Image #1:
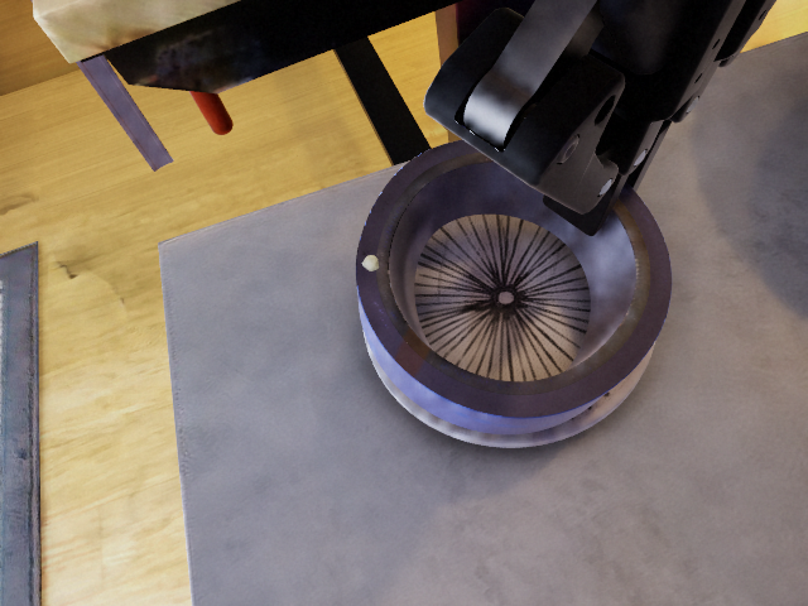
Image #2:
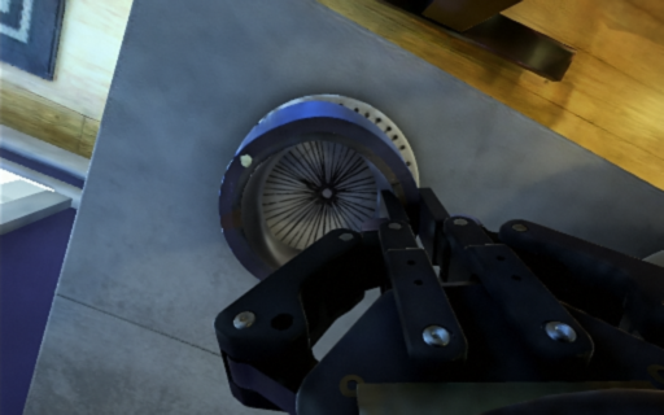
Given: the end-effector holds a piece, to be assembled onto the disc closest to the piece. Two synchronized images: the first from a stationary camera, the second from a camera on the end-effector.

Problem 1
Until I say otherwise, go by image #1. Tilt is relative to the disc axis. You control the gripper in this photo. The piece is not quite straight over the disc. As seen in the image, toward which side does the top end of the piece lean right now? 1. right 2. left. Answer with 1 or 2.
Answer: 1
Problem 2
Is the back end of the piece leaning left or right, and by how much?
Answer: Right, 6°
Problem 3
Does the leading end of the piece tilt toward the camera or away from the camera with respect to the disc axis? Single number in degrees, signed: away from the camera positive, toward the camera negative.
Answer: +7
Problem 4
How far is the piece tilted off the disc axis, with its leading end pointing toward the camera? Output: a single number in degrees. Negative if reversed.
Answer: -7
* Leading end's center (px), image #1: (497, 290)
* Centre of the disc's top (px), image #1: (504, 298)
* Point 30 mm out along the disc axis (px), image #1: (505, 251)
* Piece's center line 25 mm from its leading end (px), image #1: (506, 258)
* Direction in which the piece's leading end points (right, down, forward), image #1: [0.04, 0.37, 0.93]
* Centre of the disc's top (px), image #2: (326, 192)
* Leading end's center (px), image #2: (320, 195)
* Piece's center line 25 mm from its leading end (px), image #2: (318, 218)
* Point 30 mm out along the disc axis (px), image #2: (324, 209)
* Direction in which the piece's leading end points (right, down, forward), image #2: [0.01, -0.45, 0.89]
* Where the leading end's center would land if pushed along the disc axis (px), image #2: (320, 191)
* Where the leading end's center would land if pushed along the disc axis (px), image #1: (497, 302)
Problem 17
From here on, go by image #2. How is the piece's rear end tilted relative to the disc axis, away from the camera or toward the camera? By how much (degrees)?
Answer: Away, 9°
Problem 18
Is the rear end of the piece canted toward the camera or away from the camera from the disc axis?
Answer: Away
